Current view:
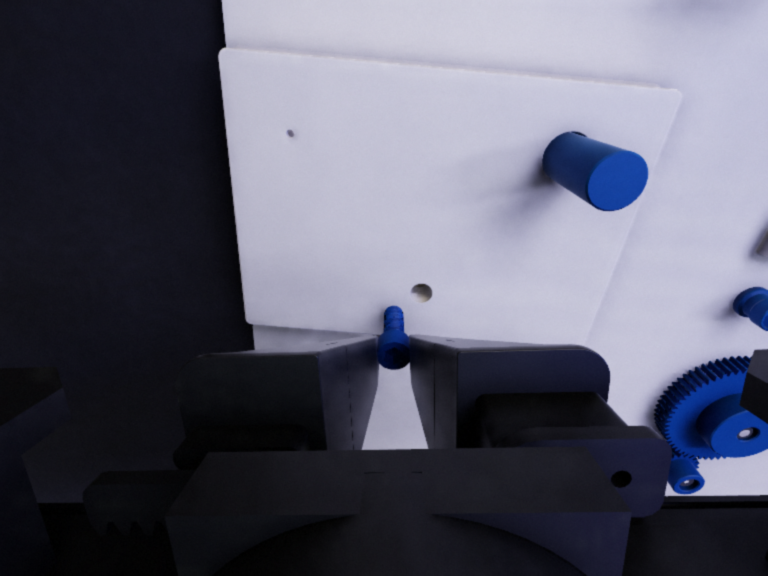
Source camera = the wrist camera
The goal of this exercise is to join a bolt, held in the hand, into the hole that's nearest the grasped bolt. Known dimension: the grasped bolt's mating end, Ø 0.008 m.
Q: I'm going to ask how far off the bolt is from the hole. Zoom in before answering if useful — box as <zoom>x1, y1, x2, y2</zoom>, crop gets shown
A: <zoom>330, 240, 450, 360</zoom>
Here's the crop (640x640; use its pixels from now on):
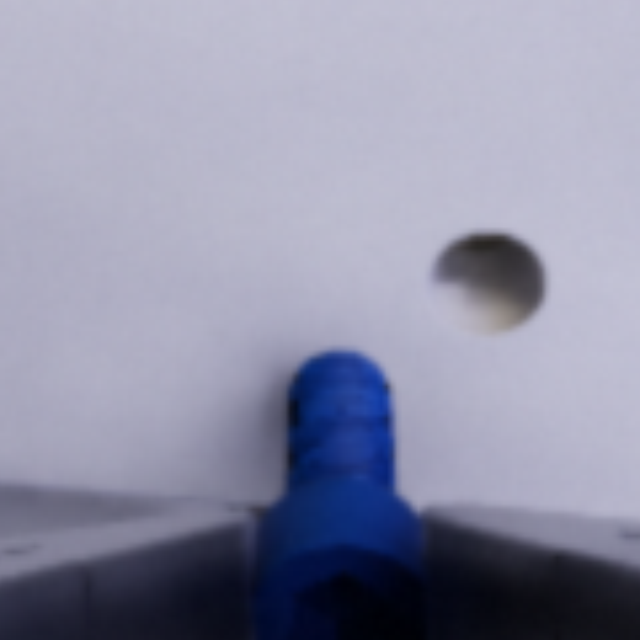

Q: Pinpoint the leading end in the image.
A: [340, 394]

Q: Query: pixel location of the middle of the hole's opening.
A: [486, 285]

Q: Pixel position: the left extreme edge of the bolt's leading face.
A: [288, 396]

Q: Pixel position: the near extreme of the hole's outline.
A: [485, 234]

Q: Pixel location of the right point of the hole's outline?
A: [544, 283]

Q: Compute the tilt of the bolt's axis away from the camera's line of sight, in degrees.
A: 32

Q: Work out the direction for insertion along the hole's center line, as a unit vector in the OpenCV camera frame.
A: [0.03, -0.47, 0.88]

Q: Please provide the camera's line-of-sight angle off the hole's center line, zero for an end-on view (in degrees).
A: 29

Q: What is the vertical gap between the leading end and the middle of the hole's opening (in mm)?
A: 3.6

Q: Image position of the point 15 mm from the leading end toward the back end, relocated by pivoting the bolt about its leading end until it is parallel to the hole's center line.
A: [338, 504]

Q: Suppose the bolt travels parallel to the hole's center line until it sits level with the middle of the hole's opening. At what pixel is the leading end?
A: [340, 370]

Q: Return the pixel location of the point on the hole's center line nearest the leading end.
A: [489, 308]

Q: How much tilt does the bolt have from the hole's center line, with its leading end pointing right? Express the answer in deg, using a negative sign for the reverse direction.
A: -1

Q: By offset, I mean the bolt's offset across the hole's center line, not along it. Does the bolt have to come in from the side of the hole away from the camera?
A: Yes
